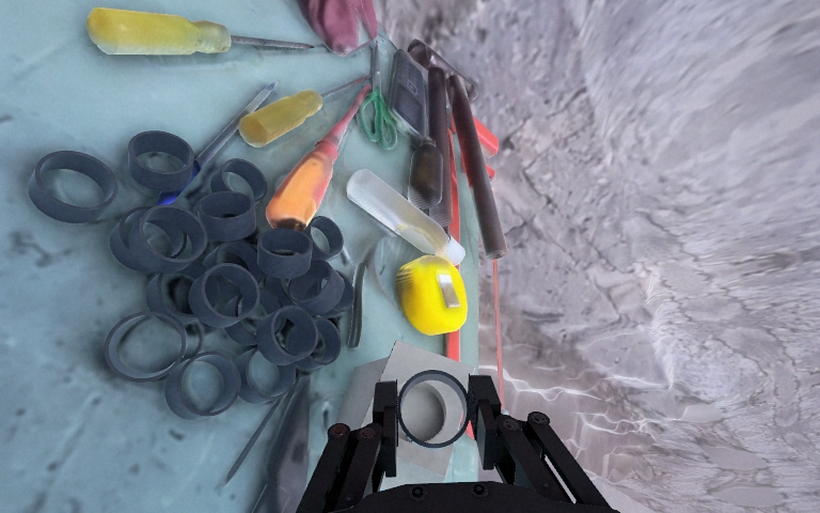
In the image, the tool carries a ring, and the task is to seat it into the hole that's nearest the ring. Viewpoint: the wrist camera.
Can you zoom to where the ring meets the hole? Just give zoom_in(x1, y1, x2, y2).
zoom_in(340, 313, 540, 513)
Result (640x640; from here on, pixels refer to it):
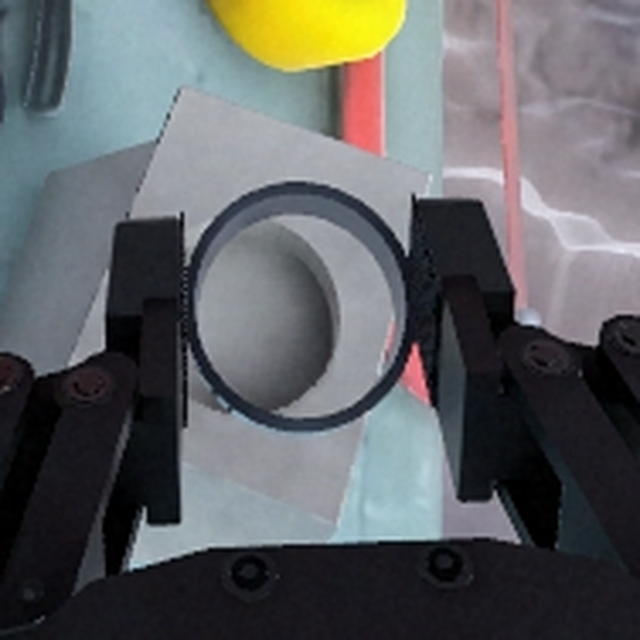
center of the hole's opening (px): x=243, y=310
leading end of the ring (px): x=295, y=315
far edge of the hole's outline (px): x=272, y=220
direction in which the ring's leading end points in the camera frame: [0.01, 0.45, 0.89]
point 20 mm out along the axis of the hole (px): x=254, y=270
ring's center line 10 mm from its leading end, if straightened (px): x=304, y=291
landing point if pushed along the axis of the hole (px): x=266, y=394

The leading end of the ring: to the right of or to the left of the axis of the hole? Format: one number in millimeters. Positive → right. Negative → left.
7.5

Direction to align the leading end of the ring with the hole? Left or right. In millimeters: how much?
7.5 mm left

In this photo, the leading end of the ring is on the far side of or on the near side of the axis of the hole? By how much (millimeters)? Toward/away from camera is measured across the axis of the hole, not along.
11.1 mm to the near side

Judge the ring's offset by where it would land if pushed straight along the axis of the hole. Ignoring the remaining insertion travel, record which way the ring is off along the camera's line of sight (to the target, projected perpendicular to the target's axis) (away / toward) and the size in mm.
Toward, 11.1 mm

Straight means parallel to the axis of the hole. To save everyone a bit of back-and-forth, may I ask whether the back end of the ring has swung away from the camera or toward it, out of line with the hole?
Toward

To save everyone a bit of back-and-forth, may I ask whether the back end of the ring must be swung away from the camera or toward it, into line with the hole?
Away
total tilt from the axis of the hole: 11°
